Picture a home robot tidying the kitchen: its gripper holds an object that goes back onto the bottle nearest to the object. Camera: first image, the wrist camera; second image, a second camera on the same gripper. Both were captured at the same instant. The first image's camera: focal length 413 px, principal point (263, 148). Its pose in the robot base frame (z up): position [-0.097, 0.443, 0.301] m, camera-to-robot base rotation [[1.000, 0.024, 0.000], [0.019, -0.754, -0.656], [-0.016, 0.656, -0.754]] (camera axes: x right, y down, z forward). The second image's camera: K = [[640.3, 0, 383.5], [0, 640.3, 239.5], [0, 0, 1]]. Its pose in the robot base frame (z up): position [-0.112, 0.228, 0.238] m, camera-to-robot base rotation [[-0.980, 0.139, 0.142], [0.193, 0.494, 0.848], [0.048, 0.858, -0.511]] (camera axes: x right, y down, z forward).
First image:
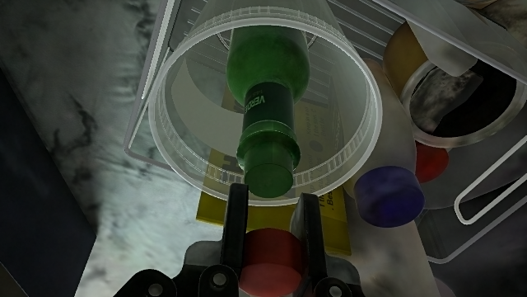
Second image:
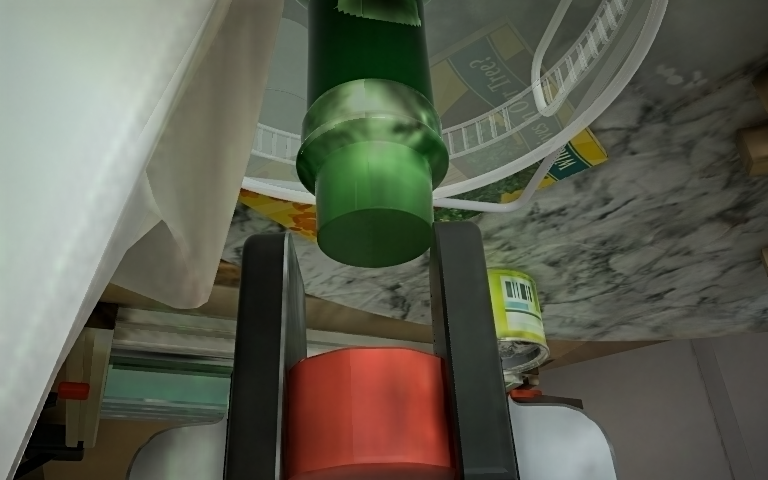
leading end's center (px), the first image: (269, 246)
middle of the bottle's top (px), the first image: (268, 181)
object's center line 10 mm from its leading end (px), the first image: (269, 270)
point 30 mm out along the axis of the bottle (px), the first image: (268, 242)
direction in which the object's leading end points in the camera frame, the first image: [0.01, -0.66, 0.75]
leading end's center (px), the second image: (369, 375)
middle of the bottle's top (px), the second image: (376, 240)
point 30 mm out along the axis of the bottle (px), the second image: (384, 414)
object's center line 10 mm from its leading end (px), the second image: (371, 448)
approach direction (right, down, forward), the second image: [-0.05, -0.86, 0.51]
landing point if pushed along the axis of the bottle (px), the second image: (363, 218)
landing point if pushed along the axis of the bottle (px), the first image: (269, 194)
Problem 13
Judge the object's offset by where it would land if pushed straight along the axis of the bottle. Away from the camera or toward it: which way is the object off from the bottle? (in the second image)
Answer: toward
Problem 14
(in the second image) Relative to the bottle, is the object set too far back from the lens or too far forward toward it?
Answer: Too far forward toward the lens, 7.2 mm.
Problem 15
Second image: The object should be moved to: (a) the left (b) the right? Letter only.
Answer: b
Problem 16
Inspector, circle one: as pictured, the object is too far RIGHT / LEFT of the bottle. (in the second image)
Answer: Left
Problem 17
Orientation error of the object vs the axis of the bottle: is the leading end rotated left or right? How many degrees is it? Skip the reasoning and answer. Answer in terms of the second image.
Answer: 0°
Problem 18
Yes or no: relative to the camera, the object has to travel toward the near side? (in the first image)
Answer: Yes
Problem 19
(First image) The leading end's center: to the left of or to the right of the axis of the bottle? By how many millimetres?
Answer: right, 0.4 mm
